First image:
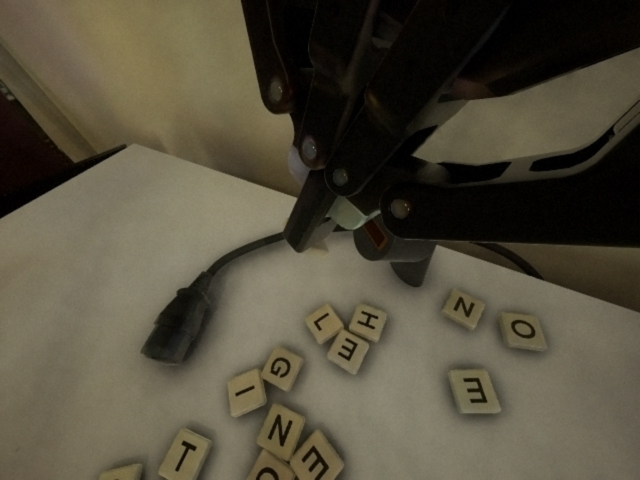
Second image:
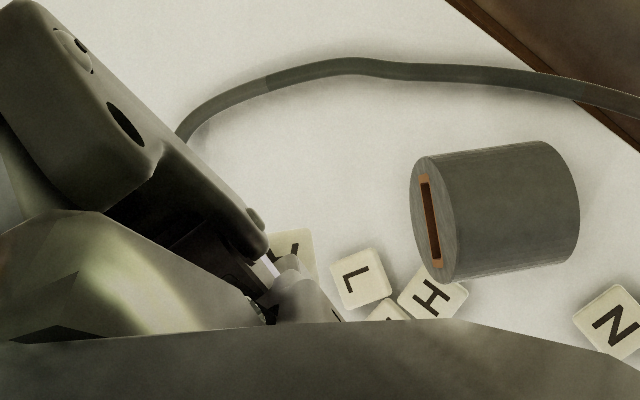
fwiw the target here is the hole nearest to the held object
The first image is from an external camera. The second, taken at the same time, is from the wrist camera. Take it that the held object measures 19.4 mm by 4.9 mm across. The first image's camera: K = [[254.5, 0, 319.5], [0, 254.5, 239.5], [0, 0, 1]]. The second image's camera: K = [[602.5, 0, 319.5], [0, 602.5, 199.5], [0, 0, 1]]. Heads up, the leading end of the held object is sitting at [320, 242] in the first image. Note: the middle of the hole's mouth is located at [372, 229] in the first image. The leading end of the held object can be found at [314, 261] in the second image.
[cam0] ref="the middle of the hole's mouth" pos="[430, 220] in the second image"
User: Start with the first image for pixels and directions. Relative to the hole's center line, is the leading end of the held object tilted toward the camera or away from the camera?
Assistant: Away

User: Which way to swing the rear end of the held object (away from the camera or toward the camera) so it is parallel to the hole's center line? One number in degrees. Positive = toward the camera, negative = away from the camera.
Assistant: -9

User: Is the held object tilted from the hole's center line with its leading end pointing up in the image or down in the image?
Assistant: Down

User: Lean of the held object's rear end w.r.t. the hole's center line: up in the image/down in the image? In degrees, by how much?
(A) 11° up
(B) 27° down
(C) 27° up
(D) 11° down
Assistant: A

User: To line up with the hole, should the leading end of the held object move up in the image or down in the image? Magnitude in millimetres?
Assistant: Up, 9 mm

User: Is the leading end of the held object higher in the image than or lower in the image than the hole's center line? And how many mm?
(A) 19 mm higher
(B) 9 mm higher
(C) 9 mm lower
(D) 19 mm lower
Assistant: C
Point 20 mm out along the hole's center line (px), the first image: [343, 226]
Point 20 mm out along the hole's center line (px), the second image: [361, 231]
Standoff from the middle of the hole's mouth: 33 mm
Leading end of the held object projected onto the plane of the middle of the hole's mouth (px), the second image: [426, 242]
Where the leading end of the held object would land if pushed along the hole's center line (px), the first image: [371, 245]
